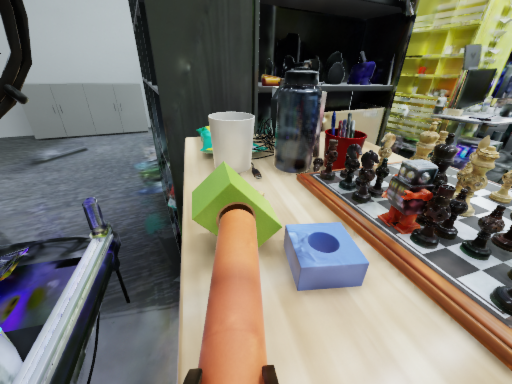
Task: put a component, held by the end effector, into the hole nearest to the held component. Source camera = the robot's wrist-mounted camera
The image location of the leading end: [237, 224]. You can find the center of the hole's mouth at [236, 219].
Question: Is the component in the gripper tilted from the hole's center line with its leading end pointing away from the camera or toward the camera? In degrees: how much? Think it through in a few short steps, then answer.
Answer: Leading end at [237, 224]
50 mm back along its center line: [236, 260]
If it were straight, that would be at [247, 259]
The difference has a component of 1.9 px toward the camera
At about 0.87 px/mm, that's 1.9 / 0.87 = 2.2 mm
Its back end leans asin(2.2 / 50) = 3° that way, so its leading end points away from the camera
Answer: away, 3°

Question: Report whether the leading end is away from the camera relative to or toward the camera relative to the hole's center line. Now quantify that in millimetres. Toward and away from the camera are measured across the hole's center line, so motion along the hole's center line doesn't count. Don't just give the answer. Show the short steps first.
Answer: Leading end at [237, 224], hole at [236, 219]
Gap along the axis ≈ 26.3 mm
Pushed straight in, it lands at [233, 210]
Its miss has a component of 9.1 px toward the camera
Scale that way ≈ 0.73 px/mm
Offset = 9.1 / 0.73 = 12.5 mm
Answer: toward, 12.5 mm
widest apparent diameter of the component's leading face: 36 px
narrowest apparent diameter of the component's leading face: 30 px
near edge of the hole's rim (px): [232, 204]
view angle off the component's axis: 36°
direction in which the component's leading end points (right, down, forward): [-0.05, -0.47, 0.88]
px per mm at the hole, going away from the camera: 0.7
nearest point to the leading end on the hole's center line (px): [240, 233]
